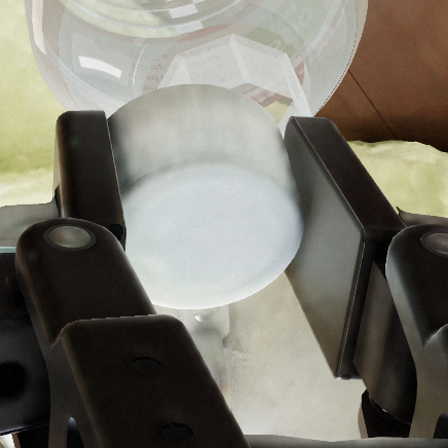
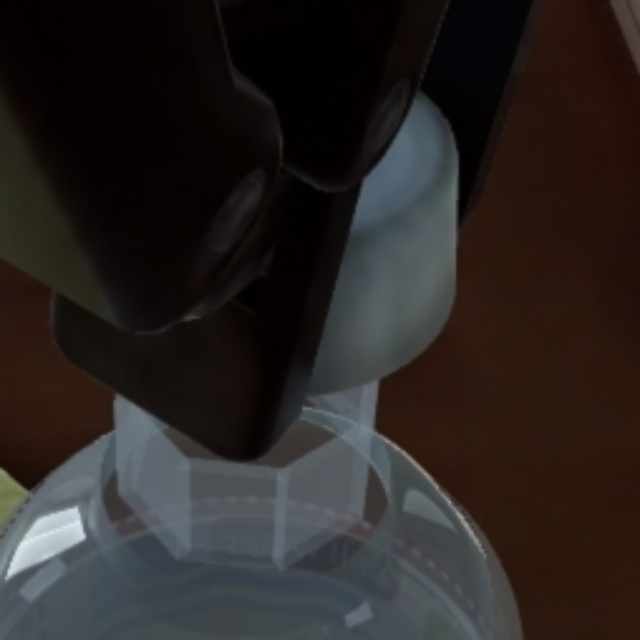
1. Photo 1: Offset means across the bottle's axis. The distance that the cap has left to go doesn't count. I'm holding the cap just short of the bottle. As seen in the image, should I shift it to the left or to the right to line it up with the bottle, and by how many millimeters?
To the right, 9 mm

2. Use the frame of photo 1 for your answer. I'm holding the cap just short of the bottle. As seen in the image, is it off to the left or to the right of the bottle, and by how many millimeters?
To the left, 9 mm

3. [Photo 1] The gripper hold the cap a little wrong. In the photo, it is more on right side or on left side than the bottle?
Left side

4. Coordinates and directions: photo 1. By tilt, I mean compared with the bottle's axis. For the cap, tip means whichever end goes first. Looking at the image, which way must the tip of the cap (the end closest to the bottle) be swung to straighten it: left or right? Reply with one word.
left

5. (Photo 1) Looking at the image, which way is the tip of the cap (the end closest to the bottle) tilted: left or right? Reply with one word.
right

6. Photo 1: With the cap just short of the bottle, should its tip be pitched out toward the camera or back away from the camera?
Back away from the camera
